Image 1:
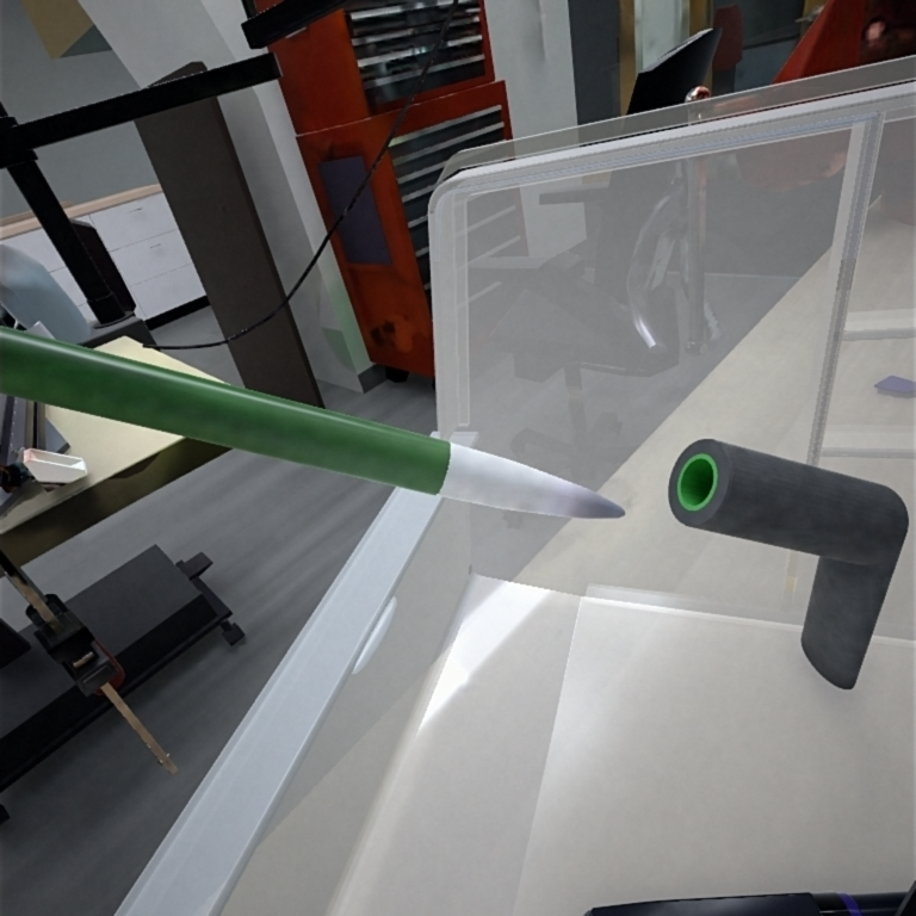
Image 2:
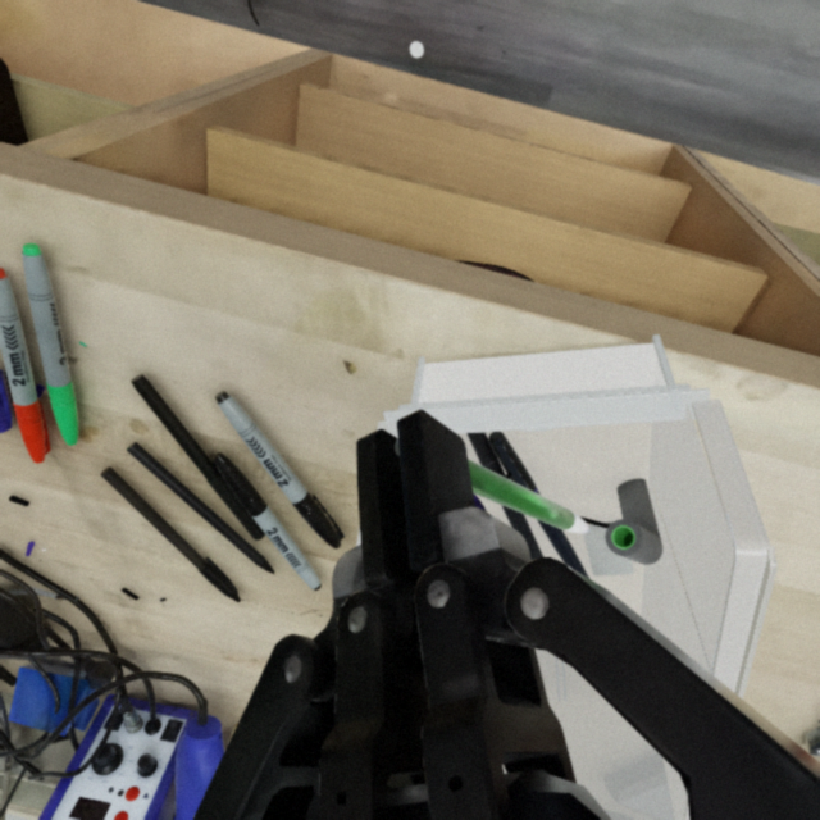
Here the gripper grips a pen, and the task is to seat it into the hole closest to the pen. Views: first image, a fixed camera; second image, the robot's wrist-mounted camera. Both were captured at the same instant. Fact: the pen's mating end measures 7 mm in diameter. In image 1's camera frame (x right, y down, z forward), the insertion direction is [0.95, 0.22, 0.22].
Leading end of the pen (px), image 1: (624, 513)
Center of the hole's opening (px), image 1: (696, 482)
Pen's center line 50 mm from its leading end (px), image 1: (324, 439)
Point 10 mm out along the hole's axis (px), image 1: (649, 470)
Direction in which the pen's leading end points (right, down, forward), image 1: [0.95, 0.24, 0.21]
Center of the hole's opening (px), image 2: (623, 537)
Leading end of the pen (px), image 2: (588, 530)
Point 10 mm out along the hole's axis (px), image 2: (616, 534)
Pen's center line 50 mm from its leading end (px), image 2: (548, 511)
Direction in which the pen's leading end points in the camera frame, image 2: [0.55, 0.30, 0.78]
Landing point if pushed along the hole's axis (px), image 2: (600, 535)
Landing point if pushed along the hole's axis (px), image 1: (708, 532)
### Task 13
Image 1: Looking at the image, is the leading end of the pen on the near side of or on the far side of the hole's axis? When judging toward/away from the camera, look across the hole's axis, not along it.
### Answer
Near side
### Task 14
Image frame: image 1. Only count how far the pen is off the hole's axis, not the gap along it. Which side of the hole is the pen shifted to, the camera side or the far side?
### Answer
The camera side, 6.3 mm.
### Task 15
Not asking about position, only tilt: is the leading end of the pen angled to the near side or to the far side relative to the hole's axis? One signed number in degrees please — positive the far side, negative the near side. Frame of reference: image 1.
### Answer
-0.7
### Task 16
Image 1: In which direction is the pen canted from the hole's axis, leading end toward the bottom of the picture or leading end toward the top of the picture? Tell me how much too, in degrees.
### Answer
Down, 1.2°
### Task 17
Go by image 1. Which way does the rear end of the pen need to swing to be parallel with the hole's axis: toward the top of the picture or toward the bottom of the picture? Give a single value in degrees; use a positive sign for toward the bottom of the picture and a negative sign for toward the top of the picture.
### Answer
1.2
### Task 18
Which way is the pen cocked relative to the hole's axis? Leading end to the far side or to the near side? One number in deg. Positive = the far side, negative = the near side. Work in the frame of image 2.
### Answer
1.4
